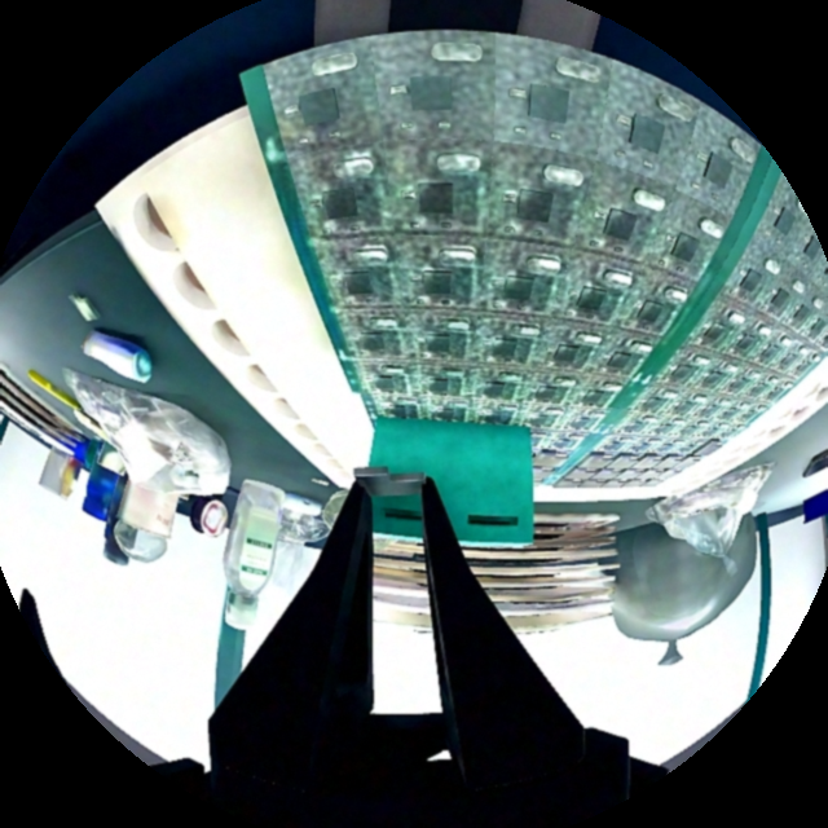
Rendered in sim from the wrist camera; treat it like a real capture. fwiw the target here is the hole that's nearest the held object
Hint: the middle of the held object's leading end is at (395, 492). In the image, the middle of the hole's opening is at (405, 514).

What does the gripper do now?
Twist the held object 9 degrees clockwise, as seen from its back end. Shift the held object 1 mm to the right and 3 mm toward the bottom of the picture. Then push it straight in.

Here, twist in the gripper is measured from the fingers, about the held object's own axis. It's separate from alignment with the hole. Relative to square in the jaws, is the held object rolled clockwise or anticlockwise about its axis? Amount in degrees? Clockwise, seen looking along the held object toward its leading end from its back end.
anticlockwise, 1 degree

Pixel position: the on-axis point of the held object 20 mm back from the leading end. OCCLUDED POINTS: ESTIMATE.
(389, 470)

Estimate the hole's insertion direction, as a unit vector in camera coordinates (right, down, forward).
[0.05, 0.48, 0.88]

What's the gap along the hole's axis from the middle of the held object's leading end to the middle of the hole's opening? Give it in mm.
Unclear from nearly end-on: roughly 13 to 26 mm. A side view would help.

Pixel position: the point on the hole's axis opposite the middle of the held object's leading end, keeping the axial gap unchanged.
(399, 502)

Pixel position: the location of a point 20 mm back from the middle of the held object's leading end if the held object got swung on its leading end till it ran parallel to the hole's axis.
(386, 473)

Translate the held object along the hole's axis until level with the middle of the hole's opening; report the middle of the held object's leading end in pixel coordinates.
(401, 506)

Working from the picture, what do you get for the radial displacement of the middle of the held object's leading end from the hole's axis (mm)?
4 mm
